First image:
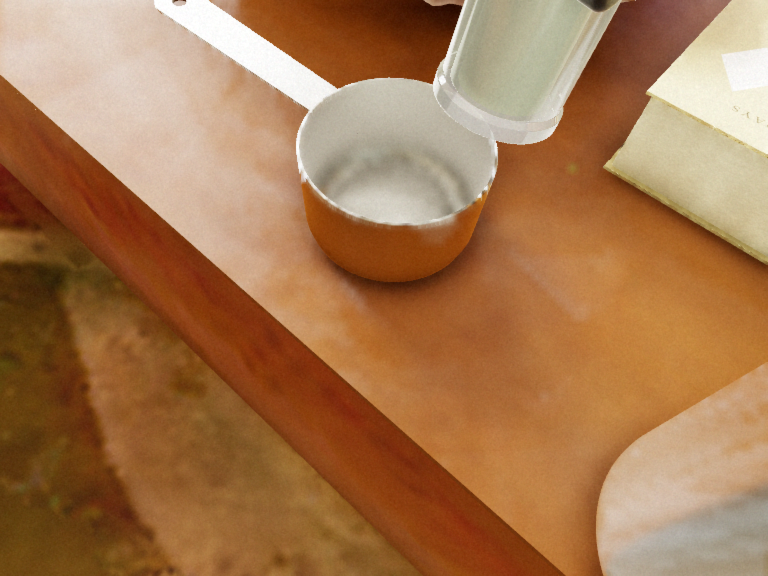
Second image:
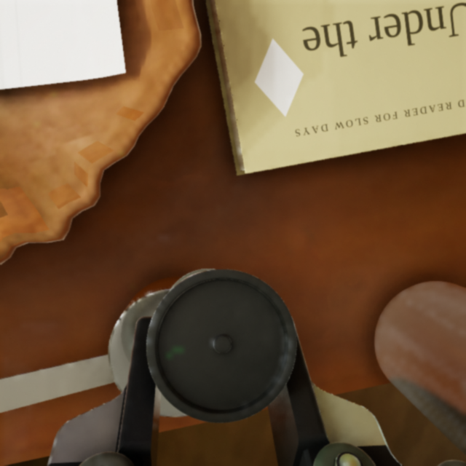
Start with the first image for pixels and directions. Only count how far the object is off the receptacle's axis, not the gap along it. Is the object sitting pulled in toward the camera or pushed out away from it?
Pushed out away from the camera, 7.8 mm.
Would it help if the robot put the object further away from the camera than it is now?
No
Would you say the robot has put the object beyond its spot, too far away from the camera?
Yes
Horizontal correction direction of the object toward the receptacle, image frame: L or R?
L
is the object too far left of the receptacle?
no
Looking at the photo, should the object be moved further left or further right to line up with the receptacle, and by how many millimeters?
Further left, 22.7 mm
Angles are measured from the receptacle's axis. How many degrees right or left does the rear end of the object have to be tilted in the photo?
7.8° left.
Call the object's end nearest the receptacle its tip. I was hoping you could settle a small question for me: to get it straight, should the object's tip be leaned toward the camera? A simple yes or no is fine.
No
